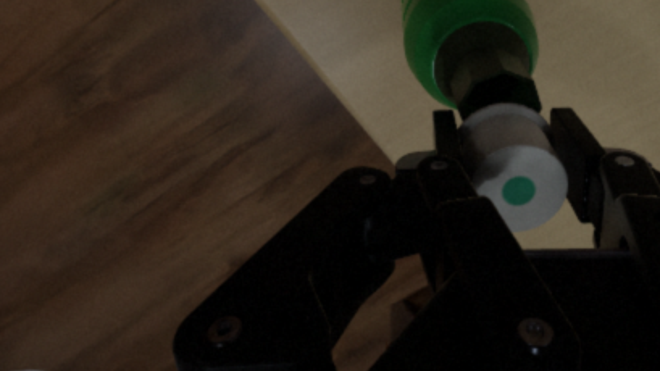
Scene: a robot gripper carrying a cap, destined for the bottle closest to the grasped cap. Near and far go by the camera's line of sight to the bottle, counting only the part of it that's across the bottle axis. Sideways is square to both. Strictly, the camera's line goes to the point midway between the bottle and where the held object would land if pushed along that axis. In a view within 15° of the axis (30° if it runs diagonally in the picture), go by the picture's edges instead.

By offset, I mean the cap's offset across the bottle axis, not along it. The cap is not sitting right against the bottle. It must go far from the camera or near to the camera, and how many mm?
Near to the camera, by 12.3 mm.
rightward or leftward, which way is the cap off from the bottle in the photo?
leftward
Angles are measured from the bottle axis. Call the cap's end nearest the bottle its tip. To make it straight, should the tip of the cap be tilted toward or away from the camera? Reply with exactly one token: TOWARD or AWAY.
TOWARD
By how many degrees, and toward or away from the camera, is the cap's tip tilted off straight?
4.4 degrees, away from the camera.
